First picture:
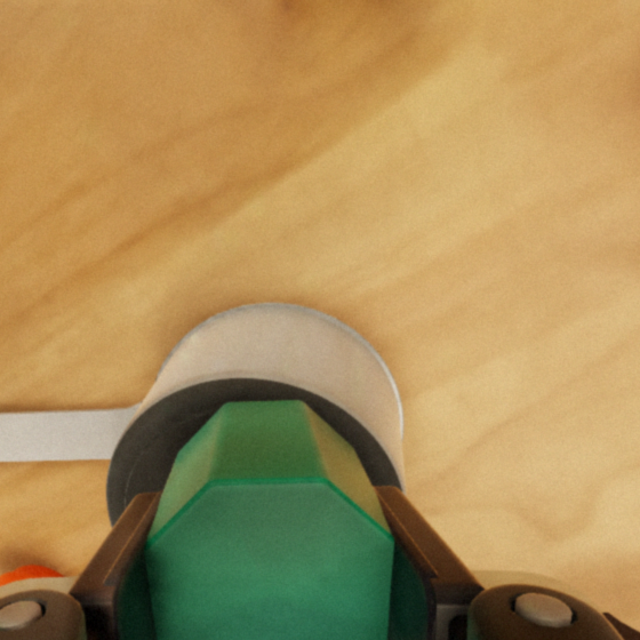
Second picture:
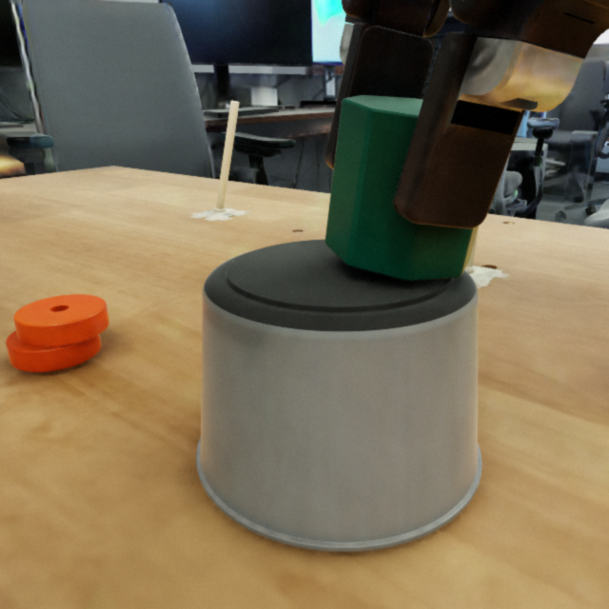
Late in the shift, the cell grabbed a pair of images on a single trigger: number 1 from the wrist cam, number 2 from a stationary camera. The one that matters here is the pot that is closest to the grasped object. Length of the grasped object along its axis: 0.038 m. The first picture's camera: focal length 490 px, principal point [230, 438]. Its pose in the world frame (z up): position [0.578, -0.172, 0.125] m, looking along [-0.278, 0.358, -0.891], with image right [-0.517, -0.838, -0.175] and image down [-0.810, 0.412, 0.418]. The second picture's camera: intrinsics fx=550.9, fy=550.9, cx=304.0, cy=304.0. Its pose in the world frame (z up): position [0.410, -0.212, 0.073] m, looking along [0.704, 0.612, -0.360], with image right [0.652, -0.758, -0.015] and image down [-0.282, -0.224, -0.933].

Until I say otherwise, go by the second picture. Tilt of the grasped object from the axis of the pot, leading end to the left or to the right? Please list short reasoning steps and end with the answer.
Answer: Leading end at [397, 251]
10 mm back along its center line: [403, 216]
If it were straight, that would be at [398, 215]
The difference has a component of 4.7 px to the right
At about 3.8 px/mm, that's 4.7 / 3.8 = 1.2 mm
Its rear end leans asin(1.2 / 10) = 7° that way, so its leading end points to the left
=> left

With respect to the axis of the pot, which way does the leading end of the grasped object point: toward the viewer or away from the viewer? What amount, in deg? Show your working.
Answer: If it were straight, the grasped object would be seen about 74° from end-on
It's seen about 70° from end-on
Its rear end leans 74 - 70 = 4° toward the viewer, so its leading end points away from the viewer
=> 4° away

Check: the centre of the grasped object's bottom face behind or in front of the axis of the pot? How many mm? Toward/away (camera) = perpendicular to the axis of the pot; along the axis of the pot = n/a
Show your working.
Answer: The second picture: leading end at [397, 251], pot at [338, 266]
The first picture: leading end at [264, 482], pot at [246, 529]
Let g be the gap along the axis, d the offset away from the second picture's camera, and s the offset to the right in the second picture
s ≈ 15.9 mm
In the second picture it looks 4.1 mm out along the axis: 0.96 g + 0.3 d - 0.02 s = 4.1
In the first picture it looks 1.4 mm across the axis (right is positive): -0.97 d + 0.23 s = 1.4
Solving: g = 3.9 mm, d = 2.3 mm
=> 2.3 mm behind
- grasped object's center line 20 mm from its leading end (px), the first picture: [266, 531]
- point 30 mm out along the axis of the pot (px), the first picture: [222, 623]
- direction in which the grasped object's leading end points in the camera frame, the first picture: [0.05, -0.35, 0.93]
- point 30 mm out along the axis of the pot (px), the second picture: [339, 154]
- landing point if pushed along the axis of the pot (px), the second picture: [396, 265]
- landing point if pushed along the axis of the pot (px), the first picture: [266, 474]

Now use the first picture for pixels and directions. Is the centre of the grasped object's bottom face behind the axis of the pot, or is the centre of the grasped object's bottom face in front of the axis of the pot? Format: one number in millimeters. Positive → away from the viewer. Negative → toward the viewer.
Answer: -16.0

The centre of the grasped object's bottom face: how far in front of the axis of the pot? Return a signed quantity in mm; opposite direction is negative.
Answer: 16.0

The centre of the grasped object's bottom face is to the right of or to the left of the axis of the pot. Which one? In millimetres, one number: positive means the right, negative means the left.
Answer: 1.6

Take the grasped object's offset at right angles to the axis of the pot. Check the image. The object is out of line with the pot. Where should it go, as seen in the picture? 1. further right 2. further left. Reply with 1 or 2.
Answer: 2
